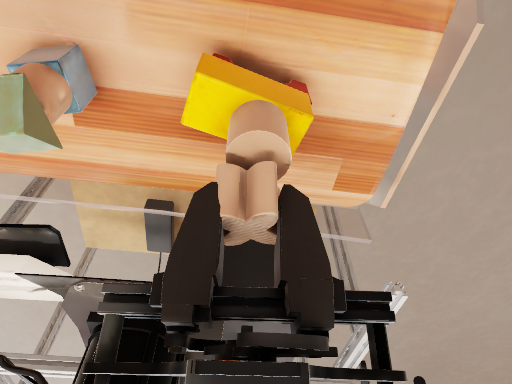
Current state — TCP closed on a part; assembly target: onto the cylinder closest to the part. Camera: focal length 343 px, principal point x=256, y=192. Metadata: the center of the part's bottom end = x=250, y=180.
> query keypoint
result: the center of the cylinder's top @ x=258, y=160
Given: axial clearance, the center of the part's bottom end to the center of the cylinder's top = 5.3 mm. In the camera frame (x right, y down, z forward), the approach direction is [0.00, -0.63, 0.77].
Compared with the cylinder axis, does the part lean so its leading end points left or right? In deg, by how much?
Right, 1°
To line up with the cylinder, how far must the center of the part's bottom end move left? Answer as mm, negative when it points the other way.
-3.5
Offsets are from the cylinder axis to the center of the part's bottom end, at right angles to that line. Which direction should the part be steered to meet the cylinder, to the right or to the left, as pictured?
It should be steered to the right.
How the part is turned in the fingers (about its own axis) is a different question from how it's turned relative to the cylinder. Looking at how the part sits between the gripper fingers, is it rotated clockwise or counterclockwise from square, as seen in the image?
Counterclockwise
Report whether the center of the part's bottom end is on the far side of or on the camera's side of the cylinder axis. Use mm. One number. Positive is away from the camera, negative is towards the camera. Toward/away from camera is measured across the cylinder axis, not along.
+7.0
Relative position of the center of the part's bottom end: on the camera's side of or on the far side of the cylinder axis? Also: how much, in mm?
Far side, 7.0 mm
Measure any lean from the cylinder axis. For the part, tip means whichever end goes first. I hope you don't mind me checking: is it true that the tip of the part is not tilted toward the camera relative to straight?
No
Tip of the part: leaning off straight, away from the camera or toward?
Toward
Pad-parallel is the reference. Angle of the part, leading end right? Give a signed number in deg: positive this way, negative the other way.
0
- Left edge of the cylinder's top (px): x=224, y=160
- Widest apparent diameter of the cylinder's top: 66 px
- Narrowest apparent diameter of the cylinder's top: 56 px
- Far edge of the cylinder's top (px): x=258, y=186
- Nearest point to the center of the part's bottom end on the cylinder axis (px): x=258, y=167
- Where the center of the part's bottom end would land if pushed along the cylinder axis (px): x=250, y=173
